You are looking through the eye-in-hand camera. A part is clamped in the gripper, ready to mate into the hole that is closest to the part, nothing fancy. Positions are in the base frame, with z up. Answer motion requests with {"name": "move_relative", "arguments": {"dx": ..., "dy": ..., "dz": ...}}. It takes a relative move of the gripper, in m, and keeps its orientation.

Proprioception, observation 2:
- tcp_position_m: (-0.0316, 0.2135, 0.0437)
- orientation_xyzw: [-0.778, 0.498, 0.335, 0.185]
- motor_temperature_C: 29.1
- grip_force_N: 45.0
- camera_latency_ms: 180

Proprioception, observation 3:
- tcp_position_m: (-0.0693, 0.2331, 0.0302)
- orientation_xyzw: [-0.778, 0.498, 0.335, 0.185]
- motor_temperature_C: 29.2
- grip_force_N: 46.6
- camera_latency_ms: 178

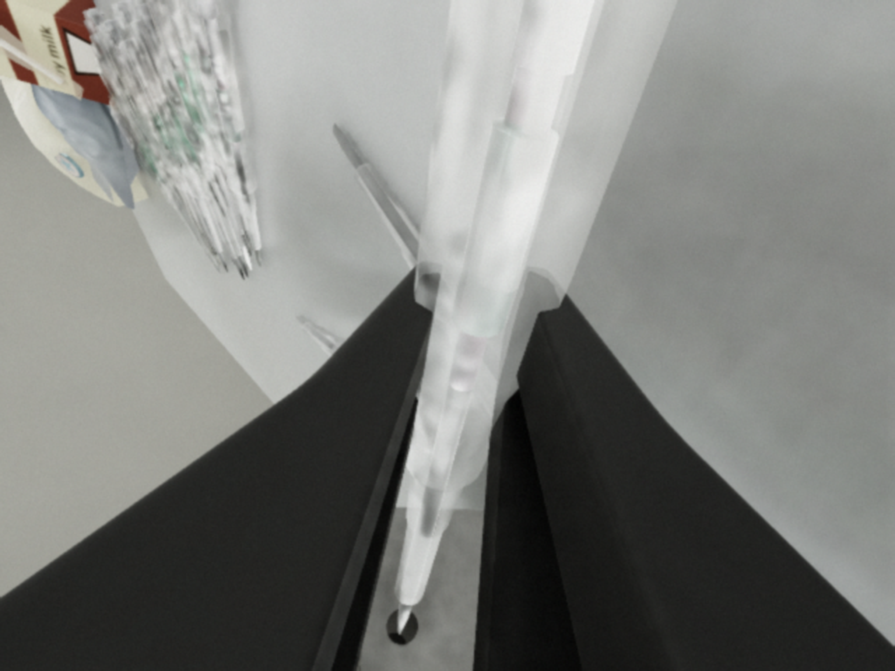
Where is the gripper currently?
(-0.0693, 0.2331, 0.0302)
